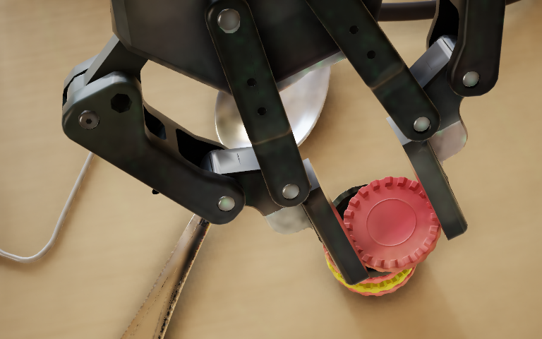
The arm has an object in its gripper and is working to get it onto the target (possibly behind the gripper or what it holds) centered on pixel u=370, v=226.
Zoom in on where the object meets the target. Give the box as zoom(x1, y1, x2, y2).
zoom(280, 119, 500, 339)
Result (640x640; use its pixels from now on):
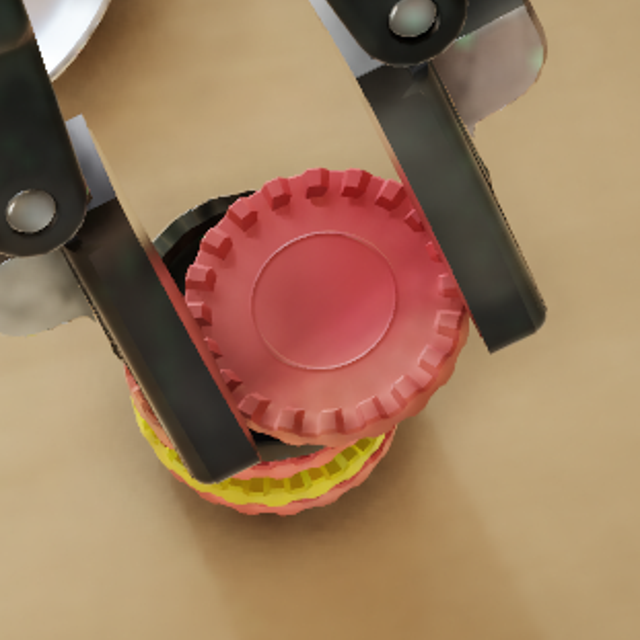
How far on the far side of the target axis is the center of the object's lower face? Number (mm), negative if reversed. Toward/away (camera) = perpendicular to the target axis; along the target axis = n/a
-2.4
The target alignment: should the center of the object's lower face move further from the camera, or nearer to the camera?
Further
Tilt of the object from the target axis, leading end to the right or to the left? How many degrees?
12 degrees right
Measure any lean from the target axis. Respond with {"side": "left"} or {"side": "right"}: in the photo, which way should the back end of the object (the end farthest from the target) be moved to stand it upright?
{"side": "right"}
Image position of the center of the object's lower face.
(330, 313)
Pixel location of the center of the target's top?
(263, 313)
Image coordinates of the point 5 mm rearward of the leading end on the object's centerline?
(321, 297)
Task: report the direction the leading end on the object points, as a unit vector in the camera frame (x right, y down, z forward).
[0.29, 0.40, 0.87]
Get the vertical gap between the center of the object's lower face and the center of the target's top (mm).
6.6
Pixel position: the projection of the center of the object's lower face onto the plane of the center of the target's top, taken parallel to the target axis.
(328, 335)
